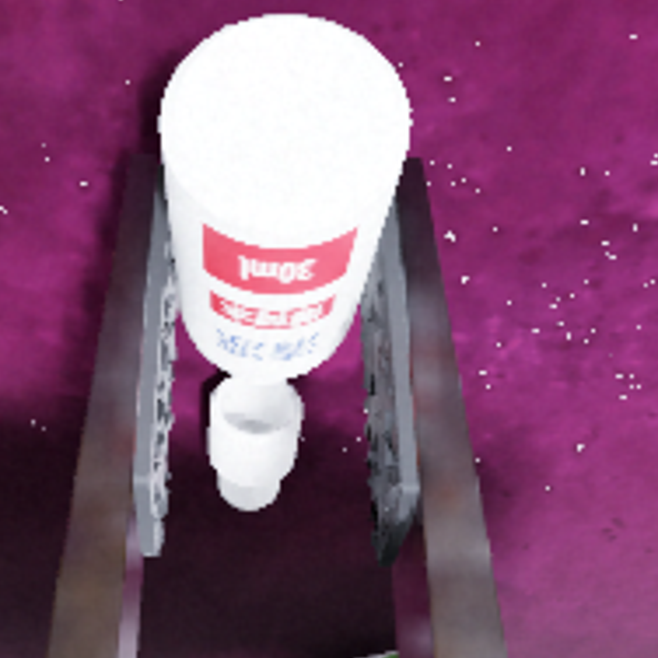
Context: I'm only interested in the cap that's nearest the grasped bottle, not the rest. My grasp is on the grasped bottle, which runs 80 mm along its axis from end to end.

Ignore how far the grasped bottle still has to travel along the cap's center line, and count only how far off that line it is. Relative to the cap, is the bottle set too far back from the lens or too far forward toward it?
Too far forward toward the lens, 3.4 mm.
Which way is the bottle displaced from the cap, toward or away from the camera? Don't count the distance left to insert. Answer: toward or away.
toward
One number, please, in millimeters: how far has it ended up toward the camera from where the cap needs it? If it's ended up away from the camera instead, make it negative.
+3.4 mm
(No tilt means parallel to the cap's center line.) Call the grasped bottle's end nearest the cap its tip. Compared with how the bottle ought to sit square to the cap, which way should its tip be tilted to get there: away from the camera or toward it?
Toward it
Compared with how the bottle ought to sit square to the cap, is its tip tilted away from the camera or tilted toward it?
Away from the camera
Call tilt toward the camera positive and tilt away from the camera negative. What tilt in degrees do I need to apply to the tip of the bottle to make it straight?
+24°
